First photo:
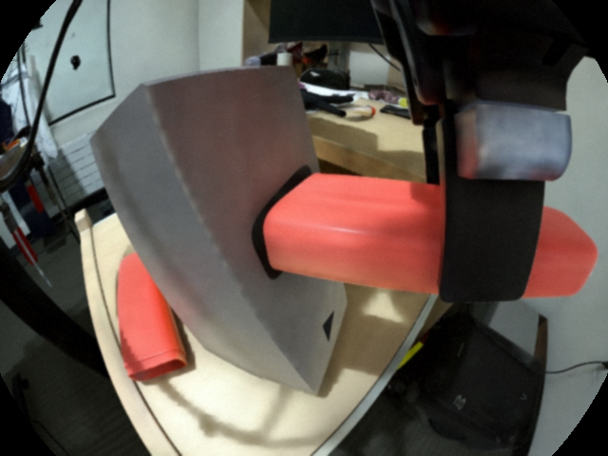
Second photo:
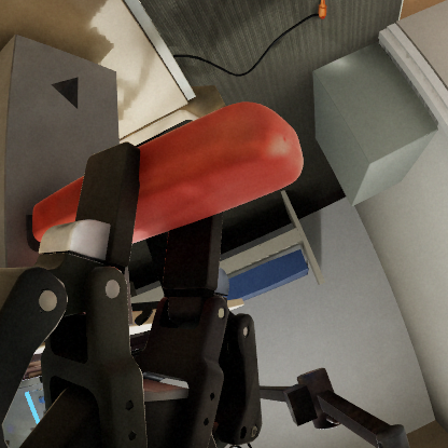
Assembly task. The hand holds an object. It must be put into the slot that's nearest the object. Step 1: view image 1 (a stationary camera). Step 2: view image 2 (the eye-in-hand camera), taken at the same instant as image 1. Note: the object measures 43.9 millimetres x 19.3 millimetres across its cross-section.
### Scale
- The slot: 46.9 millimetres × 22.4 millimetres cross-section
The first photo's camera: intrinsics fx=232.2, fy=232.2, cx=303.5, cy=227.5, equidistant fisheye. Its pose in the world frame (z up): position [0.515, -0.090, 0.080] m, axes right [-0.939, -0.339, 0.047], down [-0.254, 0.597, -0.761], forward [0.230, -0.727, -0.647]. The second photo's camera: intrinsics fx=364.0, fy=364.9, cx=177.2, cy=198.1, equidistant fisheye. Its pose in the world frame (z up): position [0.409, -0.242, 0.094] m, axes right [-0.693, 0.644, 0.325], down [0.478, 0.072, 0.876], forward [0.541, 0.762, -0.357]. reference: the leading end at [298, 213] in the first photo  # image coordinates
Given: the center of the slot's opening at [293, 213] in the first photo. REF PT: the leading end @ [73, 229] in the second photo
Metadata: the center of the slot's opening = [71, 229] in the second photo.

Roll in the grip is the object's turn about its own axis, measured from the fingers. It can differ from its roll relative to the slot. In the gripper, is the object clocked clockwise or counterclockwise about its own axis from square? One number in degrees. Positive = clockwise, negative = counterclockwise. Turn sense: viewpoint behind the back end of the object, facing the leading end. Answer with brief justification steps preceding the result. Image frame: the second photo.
Across its leading end, its midline runs from [73, 209] to [73, 250]
Square in the fingers, that would run from [75, 210] to [71, 249]
So it's rolled about 7° counterclockwise
Answer: -7
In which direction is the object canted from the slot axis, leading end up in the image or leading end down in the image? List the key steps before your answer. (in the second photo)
Leading end at [73, 229]
50 mm back along its center line: [150, 195]
If it were straight, that would be at [150, 211]
The difference has a component of 15.8 px up in the image
At about 2.77 px/mm, that's 15.8 / 2.77 = 5.7 mm
Its back end leans asin(5.7 / 50) = 7° that way, so its leading end points down in the image
Answer: down
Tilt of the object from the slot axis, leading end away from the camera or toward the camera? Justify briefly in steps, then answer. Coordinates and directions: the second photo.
Leading end at [73, 229]
50 mm back along its center line: [150, 195]
If it were straight, that would be at [150, 211]
The difference has a component of 4.0 px away from the camera
At about 1.88 px/mm, that's 4.0 / 1.88 = 2.1 mm
Its back end leans asin(2.1 / 50) = 2° that way, so its leading end points toward the camera
Answer: toward
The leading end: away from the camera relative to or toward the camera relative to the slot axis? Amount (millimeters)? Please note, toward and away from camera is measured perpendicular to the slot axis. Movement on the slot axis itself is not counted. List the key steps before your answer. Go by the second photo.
The second photo: leading end at [73, 229], slot at [71, 229]
The first photo: leading end at [298, 213], slot at [293, 213]
Let g be the gap along the axis, d the offset away from the second photo's camera, and s the offset downward in the second photo
s ≈ 0.2 mm
In the second photo it looks 1.0 mm out along the axis: 0.56 g + 0.83 d = 1.0
In the first photo it looks 1.7 mm out along the axis: 0.89 g - 0.32 d - 0.32 s = 1.7
Solving: g = 1.9 mm, d = -0.1 mm
Answer: toward, 0.1 mm
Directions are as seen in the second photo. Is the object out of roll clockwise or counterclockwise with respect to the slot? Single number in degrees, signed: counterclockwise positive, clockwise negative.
-8
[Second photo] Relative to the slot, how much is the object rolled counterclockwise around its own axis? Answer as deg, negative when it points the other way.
-8
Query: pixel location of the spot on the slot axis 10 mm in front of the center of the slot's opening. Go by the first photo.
[320, 213]
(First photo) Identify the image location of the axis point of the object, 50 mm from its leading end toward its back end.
[452, 231]
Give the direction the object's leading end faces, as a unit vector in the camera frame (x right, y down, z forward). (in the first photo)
[-0.93, -0.12, 0.36]
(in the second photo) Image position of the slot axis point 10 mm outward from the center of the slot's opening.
[83, 226]
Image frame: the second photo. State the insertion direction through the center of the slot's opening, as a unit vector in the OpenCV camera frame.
[-0.76, 0.19, 0.62]
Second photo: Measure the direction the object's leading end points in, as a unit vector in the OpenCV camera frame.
[-0.75, 0.30, 0.58]
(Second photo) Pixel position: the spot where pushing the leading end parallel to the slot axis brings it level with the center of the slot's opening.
[71, 229]
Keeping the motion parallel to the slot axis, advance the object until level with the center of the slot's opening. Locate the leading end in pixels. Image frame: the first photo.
[293, 213]
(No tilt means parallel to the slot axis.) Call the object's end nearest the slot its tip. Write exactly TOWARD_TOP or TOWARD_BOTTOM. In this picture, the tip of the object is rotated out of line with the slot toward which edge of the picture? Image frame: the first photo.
TOWARD_TOP
